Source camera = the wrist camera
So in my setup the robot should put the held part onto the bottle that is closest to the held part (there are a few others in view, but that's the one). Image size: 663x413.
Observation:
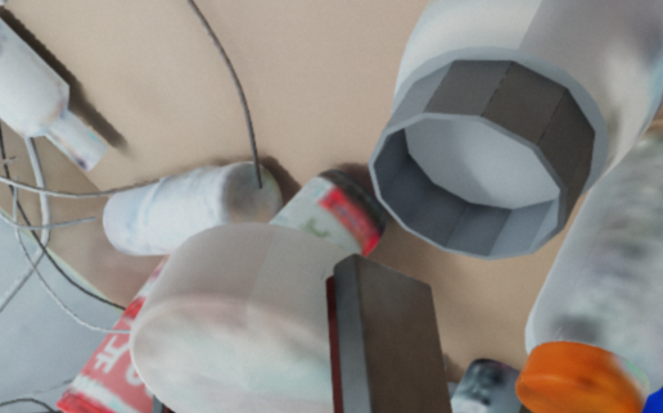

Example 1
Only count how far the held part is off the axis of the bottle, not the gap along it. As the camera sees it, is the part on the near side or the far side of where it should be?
the far side

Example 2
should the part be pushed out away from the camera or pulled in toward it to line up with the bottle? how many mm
pulled in toward the camera, 1.8 mm

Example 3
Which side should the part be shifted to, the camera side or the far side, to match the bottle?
The camera side, 1.8 mm.

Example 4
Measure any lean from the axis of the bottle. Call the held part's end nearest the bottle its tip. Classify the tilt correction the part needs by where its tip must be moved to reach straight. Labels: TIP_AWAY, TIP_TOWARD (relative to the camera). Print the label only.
TIP_TOWARD

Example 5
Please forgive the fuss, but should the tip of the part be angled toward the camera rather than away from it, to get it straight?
Yes

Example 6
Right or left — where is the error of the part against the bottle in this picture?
Left

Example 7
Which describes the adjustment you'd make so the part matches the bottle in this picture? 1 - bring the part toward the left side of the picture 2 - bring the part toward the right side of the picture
2

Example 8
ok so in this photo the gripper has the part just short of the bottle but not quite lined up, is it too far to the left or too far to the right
too far to the left

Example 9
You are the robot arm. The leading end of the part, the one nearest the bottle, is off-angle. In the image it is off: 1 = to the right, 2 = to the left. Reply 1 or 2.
2

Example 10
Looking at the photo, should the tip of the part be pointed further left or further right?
It should be pointed further right.
